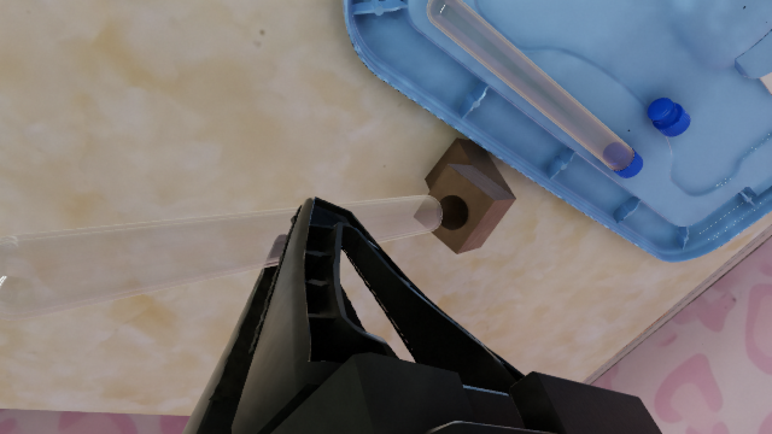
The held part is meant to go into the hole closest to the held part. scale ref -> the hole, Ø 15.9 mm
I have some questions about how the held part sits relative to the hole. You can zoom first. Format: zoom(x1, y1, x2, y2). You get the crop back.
zoom(320, 120, 520, 320)
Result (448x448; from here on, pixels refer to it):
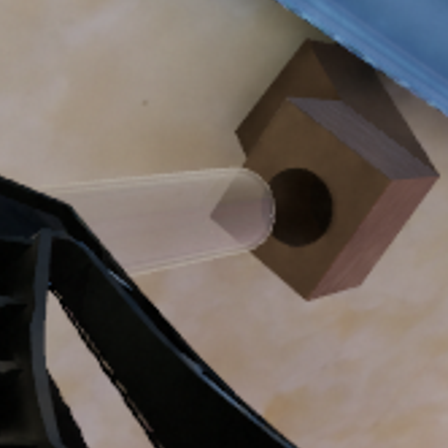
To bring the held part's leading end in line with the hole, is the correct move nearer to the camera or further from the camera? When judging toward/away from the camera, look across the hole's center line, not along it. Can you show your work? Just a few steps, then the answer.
Leading end at (237, 209), hole at (296, 207)
Gap along the axis ≈ 28.2 mm
Pushed straight in, it lands at (302, 202)
Its miss has a component of 7.3 px nearer to the camera
Scale that way ≈ 4.55 px/mm
Offset = 7.3 / 4.55 = 1.6 mm
Final answer: further
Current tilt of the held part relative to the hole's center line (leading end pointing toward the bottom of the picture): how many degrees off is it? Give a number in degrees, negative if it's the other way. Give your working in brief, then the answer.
Leading end at (237, 209)
30 mm back along its center line: (148, 223)
If it were straight, that would be at (148, 220)
The difference has a component of 3.6 px toward the bottom of the picture
At about 6.38 px/mm, that's 3.6 / 6.38 = 0.6 mm
Its tail end leans asin(0.6 / 30) = 1° that way, so its leading end points toward the top of the picture
Final answer: -1
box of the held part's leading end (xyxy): [200, 167, 275, 251]
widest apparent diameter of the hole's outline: 79 px
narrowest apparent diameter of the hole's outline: 71 px
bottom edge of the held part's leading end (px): (242, 251)
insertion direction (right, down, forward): [0.53, -0.06, 0.84]
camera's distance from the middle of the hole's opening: 23.0 cm
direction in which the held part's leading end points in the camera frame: [0.53, -0.08, 0.84]
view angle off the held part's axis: 28 degrees
